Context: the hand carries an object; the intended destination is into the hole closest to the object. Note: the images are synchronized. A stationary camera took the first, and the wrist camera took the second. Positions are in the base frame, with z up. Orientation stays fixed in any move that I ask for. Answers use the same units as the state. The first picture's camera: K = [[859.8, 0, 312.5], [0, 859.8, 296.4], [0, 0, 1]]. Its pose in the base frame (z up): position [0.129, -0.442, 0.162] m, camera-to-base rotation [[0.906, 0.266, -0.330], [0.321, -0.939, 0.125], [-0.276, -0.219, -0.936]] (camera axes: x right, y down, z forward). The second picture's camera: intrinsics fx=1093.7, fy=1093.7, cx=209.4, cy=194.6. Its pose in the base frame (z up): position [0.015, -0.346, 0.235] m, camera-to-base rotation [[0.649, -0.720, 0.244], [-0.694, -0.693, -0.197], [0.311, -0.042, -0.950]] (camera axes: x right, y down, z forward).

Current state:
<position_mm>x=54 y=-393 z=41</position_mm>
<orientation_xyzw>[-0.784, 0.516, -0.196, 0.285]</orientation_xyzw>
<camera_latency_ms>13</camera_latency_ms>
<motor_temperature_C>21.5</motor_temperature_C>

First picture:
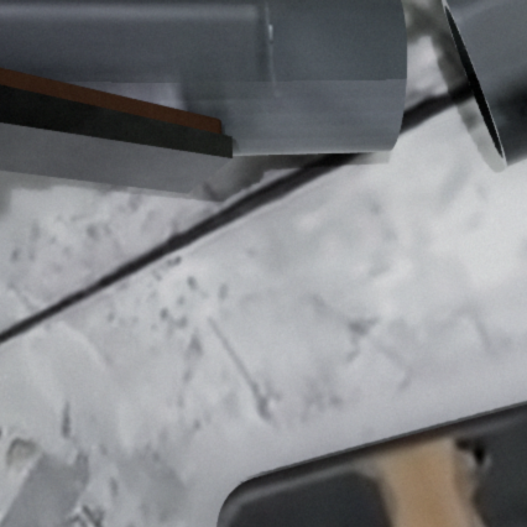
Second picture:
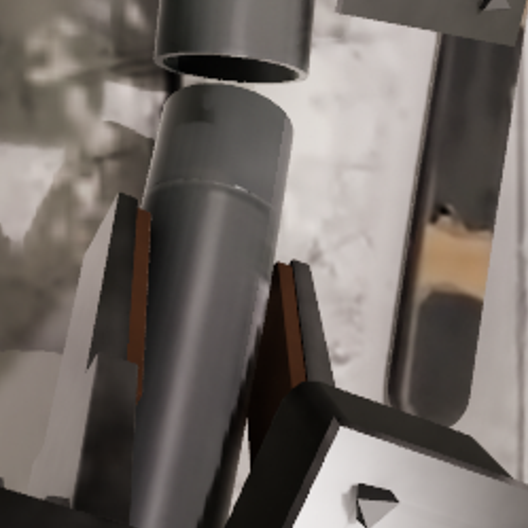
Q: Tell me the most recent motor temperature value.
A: 21.5 C
